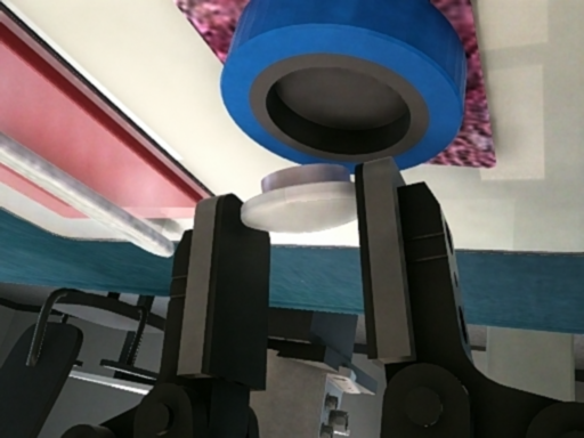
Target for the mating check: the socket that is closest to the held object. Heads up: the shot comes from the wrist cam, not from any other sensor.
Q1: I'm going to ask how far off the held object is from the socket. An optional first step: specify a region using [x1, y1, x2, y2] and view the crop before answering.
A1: [180, 30, 460, 310]
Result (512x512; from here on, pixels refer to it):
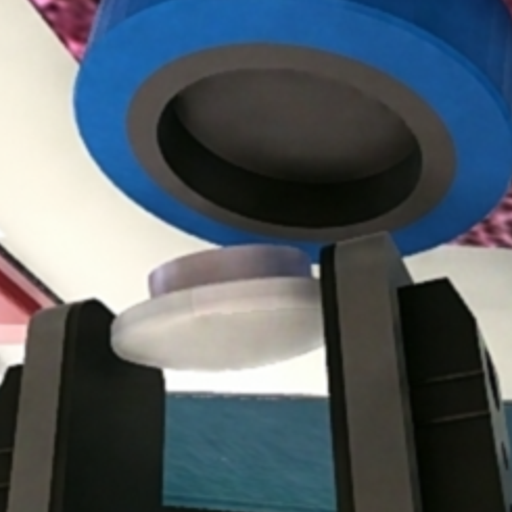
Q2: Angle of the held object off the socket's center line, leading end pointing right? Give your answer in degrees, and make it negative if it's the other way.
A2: -18
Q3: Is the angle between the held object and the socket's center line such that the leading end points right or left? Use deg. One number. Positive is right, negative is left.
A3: -18
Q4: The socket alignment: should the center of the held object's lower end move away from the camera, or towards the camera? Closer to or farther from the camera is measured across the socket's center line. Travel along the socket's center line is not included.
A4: Towards
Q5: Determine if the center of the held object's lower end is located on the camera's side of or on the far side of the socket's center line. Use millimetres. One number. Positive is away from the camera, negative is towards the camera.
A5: 8.3
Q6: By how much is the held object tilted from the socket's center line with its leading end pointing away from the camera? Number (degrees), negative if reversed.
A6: -11
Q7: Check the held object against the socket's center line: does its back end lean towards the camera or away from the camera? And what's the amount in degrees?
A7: Away, 11 degrees
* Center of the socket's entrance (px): (286, 157)
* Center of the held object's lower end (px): (229, 270)
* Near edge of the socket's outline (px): (307, 71)
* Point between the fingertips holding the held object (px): (233, 358)
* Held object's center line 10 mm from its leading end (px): (239, 353)
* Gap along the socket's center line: 11.3 mm
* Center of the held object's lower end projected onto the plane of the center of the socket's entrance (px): (246, 189)
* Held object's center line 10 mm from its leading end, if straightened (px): (212, 347)
